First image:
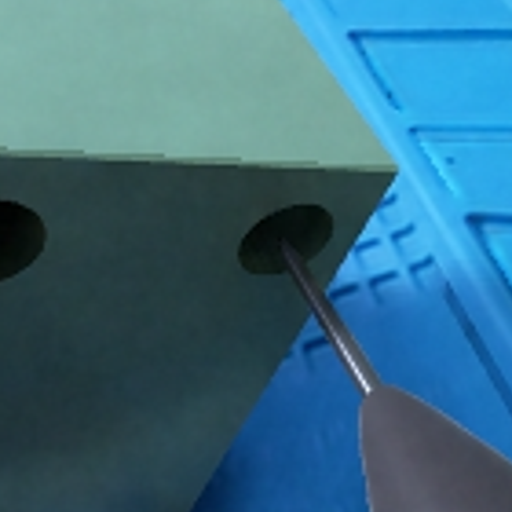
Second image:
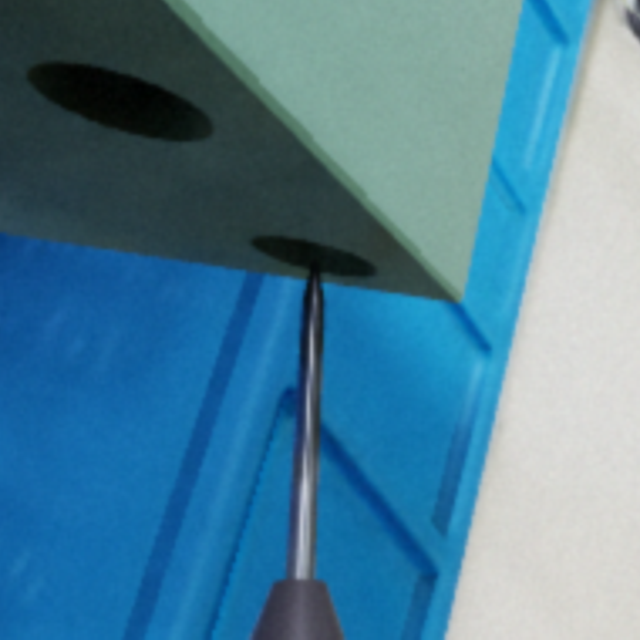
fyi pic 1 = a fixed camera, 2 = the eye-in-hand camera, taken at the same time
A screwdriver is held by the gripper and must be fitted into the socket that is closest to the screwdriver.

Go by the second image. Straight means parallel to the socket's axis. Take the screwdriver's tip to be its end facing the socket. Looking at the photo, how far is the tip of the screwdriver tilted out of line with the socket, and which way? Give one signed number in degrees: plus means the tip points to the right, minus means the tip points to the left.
-10.5°
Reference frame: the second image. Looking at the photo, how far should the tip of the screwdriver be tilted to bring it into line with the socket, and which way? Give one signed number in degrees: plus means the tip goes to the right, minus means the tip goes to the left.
10.5°
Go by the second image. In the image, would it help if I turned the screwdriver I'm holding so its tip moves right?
Yes
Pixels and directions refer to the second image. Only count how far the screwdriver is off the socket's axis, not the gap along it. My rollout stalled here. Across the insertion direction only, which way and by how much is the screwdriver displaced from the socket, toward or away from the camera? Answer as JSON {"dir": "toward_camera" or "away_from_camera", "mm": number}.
{"dir": "toward_camera", "mm": 1.7}
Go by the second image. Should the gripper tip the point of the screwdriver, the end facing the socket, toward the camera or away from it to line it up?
Toward the camera
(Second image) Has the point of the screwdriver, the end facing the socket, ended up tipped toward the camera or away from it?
Away from it
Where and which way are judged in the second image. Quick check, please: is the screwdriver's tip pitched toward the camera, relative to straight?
No
